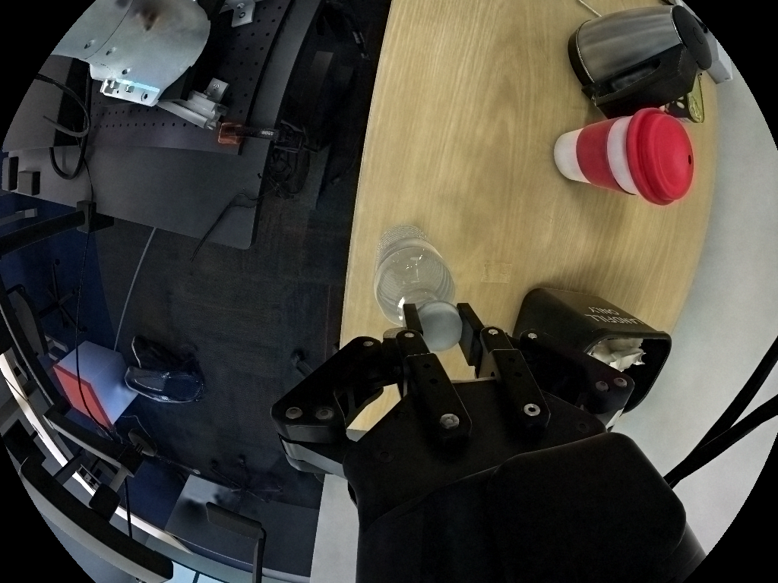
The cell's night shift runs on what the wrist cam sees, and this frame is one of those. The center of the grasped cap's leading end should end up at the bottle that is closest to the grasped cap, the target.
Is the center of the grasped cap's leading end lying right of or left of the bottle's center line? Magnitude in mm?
7 mm right

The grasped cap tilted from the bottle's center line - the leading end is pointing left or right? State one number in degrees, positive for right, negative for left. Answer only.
0

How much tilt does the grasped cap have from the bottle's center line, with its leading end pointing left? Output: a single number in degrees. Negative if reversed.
0

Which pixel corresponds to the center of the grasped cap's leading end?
x=436, y=322

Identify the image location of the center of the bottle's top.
x=421, y=312

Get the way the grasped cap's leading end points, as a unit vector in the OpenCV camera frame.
[-0.02, -0.37, 0.93]

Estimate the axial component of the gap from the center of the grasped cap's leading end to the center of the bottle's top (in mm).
19

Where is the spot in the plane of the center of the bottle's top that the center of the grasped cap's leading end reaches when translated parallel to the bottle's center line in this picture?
x=431, y=308

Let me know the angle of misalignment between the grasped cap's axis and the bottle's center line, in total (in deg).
0

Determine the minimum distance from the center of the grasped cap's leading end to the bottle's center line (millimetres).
7
